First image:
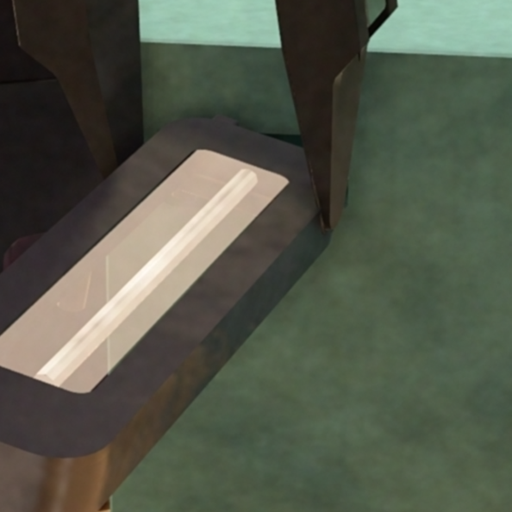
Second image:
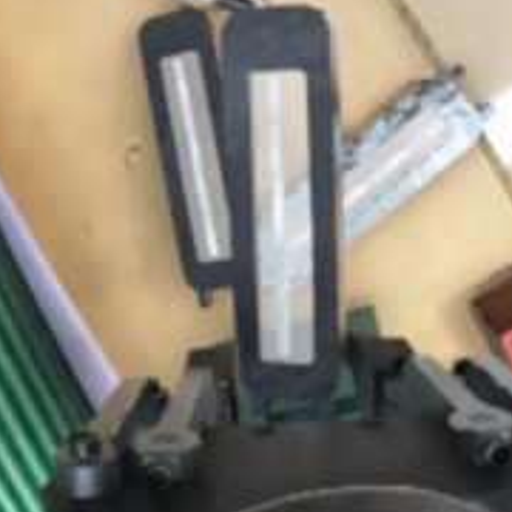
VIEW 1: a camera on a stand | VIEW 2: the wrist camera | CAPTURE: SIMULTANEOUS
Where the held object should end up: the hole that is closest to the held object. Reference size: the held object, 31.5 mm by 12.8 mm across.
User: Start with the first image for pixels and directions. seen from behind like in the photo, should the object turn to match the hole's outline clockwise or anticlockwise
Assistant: anticlockwise
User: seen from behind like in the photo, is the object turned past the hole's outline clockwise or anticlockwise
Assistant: clockwise
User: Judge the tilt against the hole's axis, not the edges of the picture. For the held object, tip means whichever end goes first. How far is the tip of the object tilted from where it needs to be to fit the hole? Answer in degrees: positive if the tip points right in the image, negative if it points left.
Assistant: +13.2°
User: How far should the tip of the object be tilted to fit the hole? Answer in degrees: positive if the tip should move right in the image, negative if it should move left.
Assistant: -13.2°
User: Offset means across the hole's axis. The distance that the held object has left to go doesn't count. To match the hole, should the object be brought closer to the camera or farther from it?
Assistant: Farther
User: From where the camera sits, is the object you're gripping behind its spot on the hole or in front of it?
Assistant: In front
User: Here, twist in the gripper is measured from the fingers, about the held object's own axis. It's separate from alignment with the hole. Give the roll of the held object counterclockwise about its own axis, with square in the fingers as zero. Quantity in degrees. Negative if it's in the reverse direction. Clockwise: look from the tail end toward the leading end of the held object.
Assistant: -17.6
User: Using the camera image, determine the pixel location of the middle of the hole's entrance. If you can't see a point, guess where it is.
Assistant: [252, 171]
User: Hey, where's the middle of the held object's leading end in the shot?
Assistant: [278, 156]
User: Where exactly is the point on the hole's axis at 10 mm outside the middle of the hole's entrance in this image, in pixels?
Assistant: [245, 193]
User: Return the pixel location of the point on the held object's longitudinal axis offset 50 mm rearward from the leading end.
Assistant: [169, 267]
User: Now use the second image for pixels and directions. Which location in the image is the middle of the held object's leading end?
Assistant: [293, 412]
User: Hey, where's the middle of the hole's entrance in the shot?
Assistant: [312, 413]
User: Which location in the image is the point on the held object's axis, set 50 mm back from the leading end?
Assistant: [288, 258]
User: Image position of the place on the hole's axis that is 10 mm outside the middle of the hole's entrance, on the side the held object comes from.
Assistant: [304, 386]
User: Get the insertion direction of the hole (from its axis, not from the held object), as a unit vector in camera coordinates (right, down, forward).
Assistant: [0.28, 0.95, 0.12]
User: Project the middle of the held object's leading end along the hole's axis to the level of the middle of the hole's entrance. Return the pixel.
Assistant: [296, 423]
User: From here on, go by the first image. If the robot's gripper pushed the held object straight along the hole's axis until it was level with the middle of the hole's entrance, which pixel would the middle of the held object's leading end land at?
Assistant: [280, 148]
